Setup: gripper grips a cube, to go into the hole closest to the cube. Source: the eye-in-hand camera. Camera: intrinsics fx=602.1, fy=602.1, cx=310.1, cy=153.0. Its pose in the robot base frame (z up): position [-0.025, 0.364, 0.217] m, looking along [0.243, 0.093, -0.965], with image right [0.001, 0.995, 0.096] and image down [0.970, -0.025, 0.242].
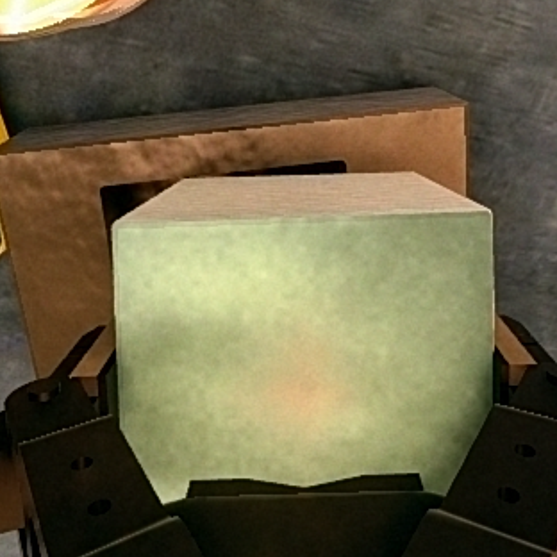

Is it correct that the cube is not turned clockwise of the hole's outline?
No
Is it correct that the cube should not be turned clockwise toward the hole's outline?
Yes
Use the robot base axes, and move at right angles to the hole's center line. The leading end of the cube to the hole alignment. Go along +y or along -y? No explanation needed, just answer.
-y
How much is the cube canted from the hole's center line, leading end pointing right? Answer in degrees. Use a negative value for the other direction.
4
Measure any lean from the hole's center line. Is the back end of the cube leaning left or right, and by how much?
Left, 4°
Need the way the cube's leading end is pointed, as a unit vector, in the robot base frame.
[0.19, 0.07, -0.98]
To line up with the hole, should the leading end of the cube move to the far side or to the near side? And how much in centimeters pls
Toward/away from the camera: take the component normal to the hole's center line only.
0.30 cm to the far side
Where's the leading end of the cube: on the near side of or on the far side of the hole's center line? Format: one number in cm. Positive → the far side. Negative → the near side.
-0.30
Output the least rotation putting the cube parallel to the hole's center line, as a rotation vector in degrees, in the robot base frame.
[-4, 11, 0]
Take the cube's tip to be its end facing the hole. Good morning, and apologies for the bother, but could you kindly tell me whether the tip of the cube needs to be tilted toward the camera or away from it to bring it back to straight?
Toward
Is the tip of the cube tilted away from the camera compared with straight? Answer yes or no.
yes
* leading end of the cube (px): [301, 292]
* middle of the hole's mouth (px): [237, 287]
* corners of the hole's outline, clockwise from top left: [96, 187], [346, 159], [362, 376], [136, 407]
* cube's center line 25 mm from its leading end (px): [301, 319]
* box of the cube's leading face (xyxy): [179, 171, 420, 412]
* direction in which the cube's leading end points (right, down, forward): [-0.02, -0.05, 1.00]
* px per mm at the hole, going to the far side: 2.8
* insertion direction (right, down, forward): [-0.10, -0.24, 0.97]
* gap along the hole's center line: 1.28 cm
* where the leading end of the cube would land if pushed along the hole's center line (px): [298, 274]
